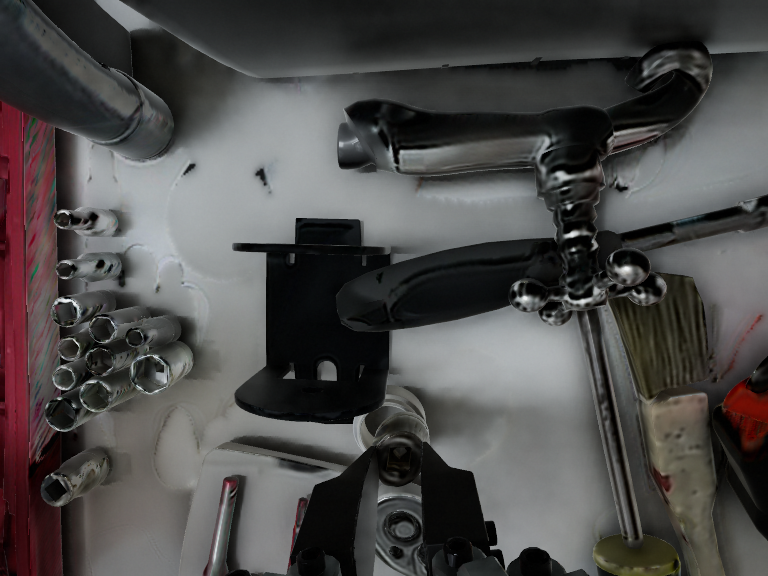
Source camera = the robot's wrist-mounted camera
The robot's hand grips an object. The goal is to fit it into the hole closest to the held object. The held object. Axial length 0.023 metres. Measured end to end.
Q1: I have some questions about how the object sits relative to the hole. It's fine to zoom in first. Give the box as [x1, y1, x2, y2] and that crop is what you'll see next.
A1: [320, 350, 470, 500]
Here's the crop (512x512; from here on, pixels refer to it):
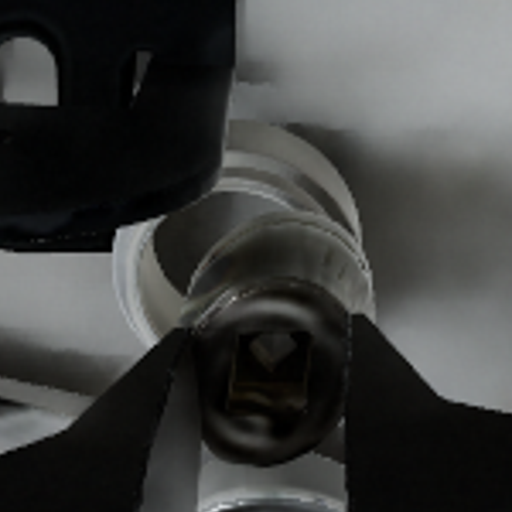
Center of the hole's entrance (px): (237, 284)
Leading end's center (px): (279, 304)
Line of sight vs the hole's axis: 20 degrees
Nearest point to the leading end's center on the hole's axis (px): (233, 321)
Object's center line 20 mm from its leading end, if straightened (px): (276, 386)
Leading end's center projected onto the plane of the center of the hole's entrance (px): (281, 267)
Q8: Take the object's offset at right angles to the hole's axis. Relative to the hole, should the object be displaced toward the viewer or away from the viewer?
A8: Away from the viewer
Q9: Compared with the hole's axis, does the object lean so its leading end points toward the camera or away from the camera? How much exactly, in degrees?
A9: Away, 2 degrees
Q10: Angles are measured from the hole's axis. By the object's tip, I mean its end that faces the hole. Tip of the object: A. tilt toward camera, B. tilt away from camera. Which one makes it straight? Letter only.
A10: A
